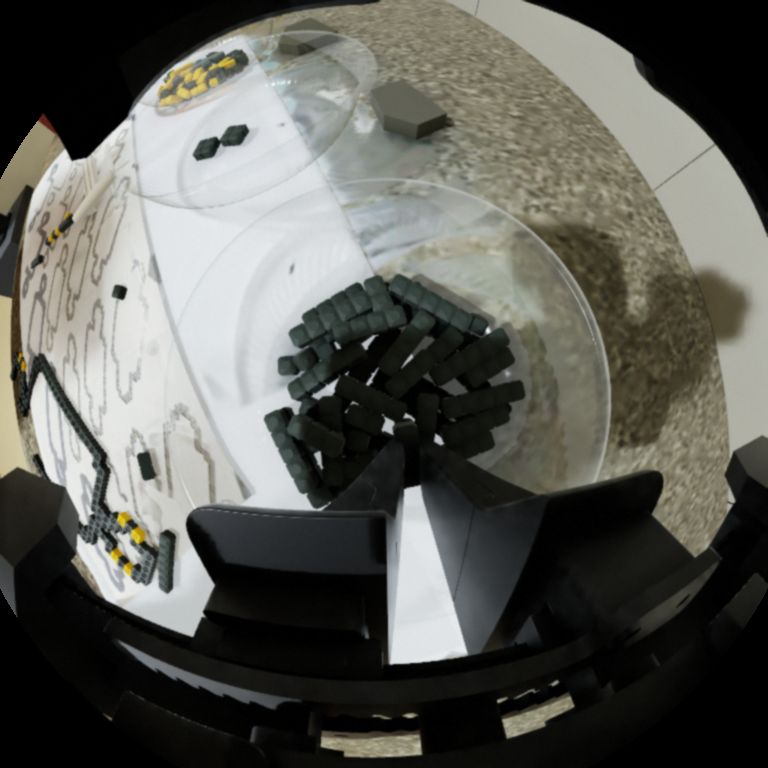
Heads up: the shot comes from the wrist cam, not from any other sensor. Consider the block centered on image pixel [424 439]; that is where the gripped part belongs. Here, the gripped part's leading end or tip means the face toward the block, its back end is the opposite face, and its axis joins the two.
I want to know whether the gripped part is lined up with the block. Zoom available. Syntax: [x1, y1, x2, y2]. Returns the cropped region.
[290, 360, 480, 550]
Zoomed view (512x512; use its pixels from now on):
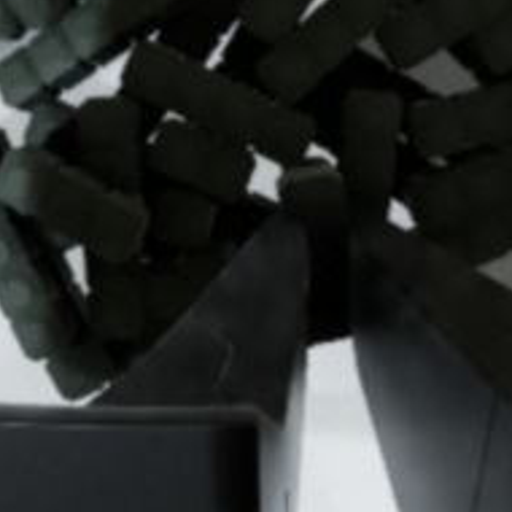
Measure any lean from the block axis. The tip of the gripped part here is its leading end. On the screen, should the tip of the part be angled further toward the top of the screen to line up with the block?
No
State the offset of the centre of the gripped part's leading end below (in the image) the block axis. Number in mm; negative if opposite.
2.4
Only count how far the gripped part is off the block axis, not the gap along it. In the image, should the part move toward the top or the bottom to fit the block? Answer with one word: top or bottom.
top
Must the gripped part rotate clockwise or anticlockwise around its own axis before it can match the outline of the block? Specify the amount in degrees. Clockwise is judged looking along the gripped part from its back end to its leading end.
Clockwise, 18 degrees
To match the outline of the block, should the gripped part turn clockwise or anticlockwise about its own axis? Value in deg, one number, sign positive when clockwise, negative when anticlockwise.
18
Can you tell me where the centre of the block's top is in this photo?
[362, 215]
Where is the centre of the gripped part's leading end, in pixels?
[319, 246]
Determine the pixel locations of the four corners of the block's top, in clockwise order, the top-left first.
[349, 87], [406, 94], [373, 336], [318, 331]
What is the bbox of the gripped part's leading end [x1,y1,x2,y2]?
[272, 160, 362, 327]
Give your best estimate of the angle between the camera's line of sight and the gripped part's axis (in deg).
19 degrees
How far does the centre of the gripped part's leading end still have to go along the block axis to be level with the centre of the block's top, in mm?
Unclear when looking along the axis: roughly 5 to 18 mm. A look from the side would settle it.
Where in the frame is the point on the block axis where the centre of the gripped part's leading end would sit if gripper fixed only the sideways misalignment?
[372, 228]
